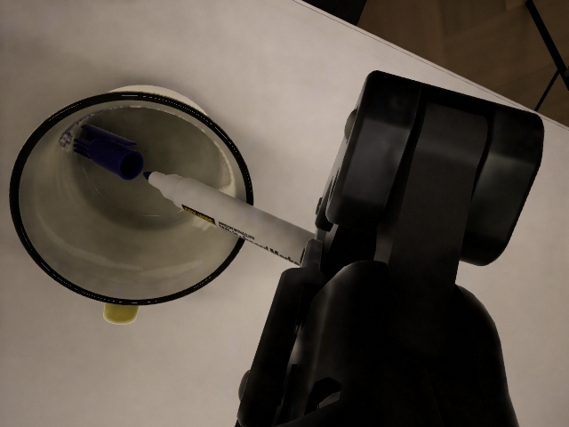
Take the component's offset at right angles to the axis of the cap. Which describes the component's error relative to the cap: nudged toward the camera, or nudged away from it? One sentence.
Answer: It's nudged away from the camera.
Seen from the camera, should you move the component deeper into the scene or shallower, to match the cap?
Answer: Shallower
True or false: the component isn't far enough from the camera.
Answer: False
